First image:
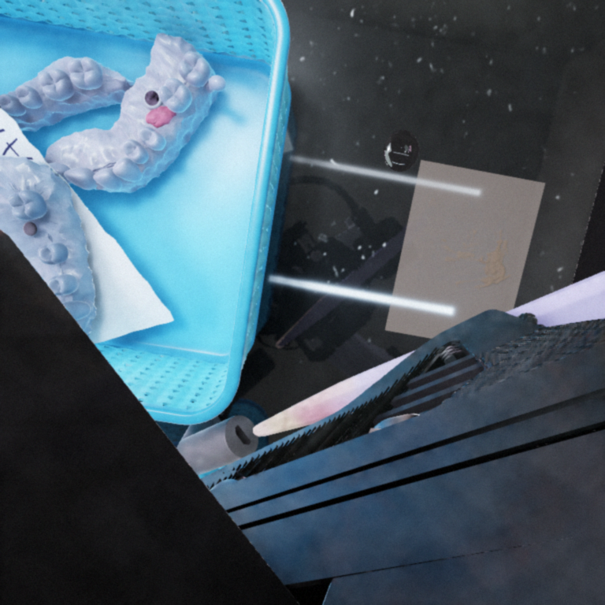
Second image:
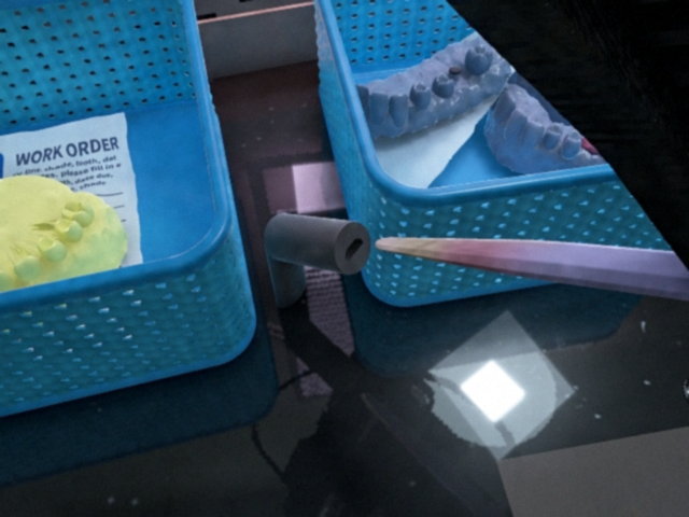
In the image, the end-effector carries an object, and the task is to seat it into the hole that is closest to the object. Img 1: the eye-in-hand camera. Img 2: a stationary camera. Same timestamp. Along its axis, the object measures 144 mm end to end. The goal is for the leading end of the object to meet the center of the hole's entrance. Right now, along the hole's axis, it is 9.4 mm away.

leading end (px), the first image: [254, 433]
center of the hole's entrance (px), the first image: [242, 436]
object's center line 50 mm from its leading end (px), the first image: [376, 386]
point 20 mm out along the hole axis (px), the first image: [282, 420]
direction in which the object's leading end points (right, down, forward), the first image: [-0.68, 0.41, 0.61]
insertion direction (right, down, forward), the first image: [-0.70, 0.42, 0.58]
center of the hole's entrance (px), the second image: [353, 248]
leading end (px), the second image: [376, 242]
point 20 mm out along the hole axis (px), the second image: [412, 257]
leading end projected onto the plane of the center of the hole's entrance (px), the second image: [350, 238]
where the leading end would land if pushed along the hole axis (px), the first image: [236, 440]
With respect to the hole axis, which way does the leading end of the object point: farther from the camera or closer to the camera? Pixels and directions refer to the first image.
farther
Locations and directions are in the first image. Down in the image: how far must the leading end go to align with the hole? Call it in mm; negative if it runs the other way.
-0.6
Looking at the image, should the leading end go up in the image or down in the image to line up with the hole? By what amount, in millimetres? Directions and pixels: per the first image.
up, 0.6 mm
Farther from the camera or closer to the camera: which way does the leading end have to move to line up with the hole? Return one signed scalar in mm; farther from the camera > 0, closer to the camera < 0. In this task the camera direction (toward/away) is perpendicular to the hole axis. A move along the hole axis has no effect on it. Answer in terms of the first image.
2.9
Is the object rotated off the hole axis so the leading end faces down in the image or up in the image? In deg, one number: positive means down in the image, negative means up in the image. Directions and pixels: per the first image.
-1
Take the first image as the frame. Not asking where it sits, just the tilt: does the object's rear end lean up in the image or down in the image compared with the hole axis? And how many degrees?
down, 1°
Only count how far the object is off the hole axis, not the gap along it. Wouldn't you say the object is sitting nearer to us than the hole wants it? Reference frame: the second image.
Yes
